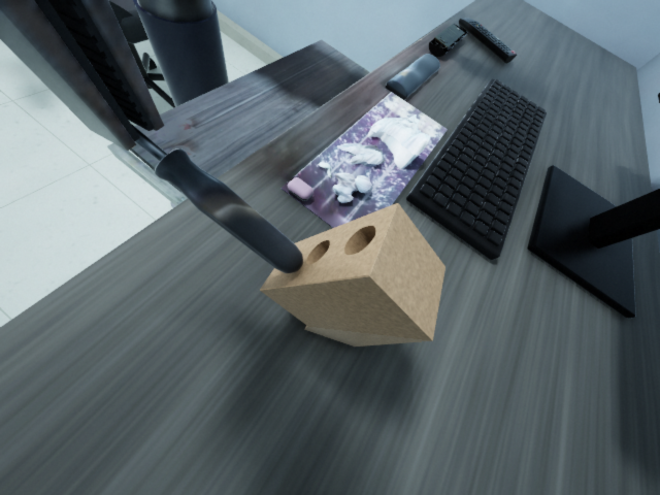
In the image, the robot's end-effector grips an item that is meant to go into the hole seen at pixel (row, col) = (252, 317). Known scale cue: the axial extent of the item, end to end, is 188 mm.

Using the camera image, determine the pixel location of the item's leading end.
(299, 267)
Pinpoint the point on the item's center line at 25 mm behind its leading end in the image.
(268, 243)
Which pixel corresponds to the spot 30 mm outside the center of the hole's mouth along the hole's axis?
(282, 218)
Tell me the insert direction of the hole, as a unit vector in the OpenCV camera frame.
[0.65, 0.65, 0.39]
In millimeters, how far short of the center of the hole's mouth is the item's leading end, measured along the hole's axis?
0.4 mm
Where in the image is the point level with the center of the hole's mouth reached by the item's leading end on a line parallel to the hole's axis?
(299, 268)
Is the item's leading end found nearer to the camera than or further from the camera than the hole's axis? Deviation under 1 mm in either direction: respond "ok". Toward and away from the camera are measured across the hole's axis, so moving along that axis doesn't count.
further
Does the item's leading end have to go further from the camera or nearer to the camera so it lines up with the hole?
nearer
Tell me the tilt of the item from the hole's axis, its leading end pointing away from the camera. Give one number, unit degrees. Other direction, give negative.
+0.6
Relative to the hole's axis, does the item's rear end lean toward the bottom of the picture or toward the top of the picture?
down
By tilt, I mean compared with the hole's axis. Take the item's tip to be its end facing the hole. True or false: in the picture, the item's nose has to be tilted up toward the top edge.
False
